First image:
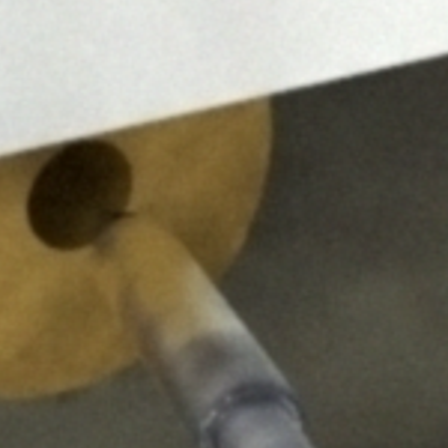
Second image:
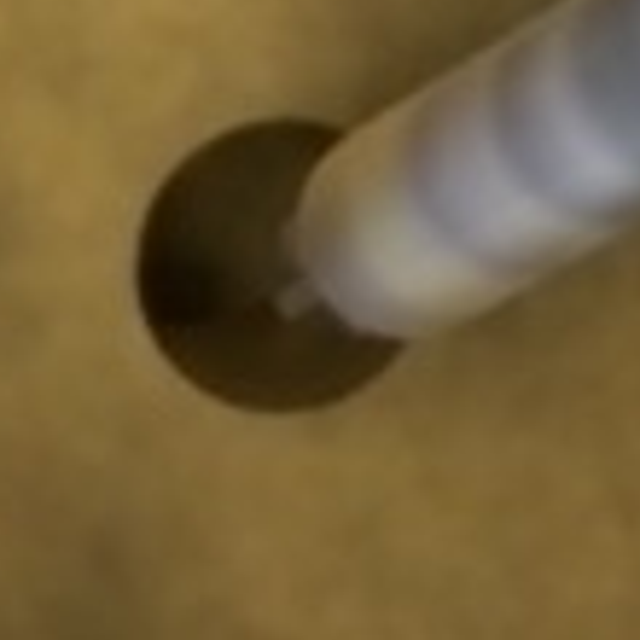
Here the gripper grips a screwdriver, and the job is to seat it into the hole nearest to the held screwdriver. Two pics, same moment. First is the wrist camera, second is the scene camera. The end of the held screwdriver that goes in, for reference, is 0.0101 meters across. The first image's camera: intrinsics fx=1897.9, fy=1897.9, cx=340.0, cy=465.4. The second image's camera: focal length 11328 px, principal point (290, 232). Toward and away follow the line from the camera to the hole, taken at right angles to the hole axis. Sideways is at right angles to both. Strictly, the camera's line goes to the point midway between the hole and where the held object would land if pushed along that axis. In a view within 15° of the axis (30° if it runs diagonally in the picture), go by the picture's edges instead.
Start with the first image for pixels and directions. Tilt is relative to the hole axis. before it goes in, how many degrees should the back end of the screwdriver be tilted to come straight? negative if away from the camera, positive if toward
-22°
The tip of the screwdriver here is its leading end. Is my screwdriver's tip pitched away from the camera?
Yes.
